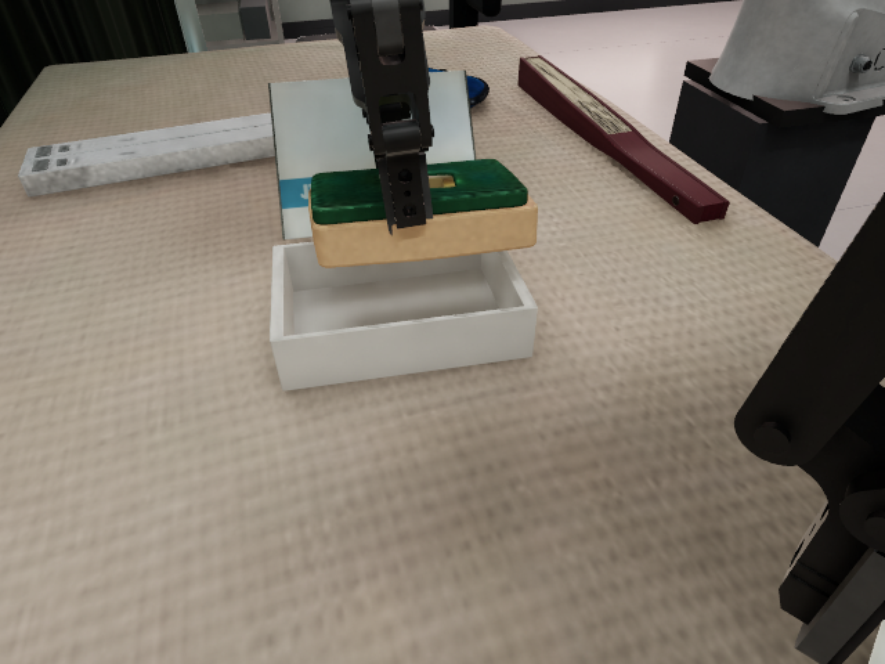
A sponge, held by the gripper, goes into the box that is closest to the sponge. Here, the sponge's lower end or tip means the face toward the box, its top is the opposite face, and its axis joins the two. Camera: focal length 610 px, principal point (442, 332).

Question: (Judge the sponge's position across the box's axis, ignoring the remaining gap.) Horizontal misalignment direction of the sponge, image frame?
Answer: right

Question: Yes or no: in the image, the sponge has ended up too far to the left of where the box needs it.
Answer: No

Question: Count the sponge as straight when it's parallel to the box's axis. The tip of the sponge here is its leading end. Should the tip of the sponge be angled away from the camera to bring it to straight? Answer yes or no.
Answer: yes

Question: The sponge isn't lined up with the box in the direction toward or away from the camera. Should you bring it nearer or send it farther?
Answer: Nearer

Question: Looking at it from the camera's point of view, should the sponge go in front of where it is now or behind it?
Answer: front
